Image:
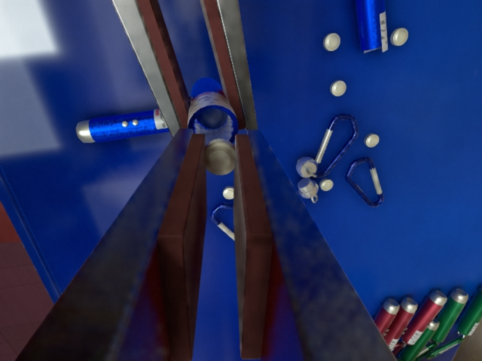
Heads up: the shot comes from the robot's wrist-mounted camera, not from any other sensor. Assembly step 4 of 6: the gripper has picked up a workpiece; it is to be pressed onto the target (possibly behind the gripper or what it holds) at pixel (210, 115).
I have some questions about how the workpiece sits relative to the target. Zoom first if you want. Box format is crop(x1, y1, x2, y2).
crop(160, 80, 260, 180)
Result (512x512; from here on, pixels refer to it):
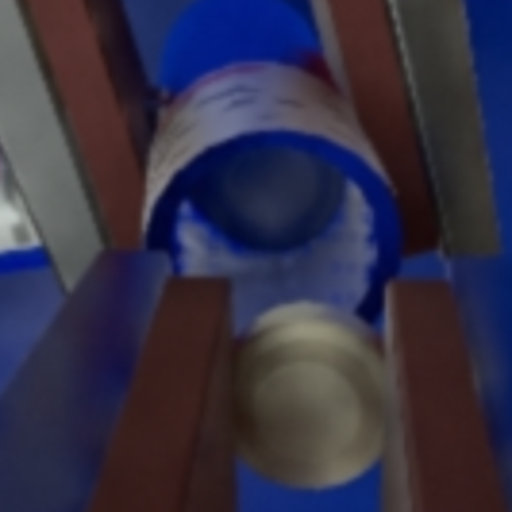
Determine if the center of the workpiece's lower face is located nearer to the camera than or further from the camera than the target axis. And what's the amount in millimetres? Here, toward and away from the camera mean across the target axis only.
6.2 mm further
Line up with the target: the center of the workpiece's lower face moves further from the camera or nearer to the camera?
nearer
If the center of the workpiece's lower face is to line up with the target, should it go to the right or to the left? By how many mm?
1.2 mm left
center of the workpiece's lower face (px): [309, 385]
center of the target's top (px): [262, 183]
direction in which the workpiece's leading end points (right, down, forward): [-0.04, -0.44, 0.90]
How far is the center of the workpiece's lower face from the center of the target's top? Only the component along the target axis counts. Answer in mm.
Can't tell exactly from nearly end-on: probably 8 to 19 mm. A look from the side would settle it.
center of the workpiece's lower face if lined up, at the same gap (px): [270, 269]
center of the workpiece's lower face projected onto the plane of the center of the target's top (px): [294, 282]
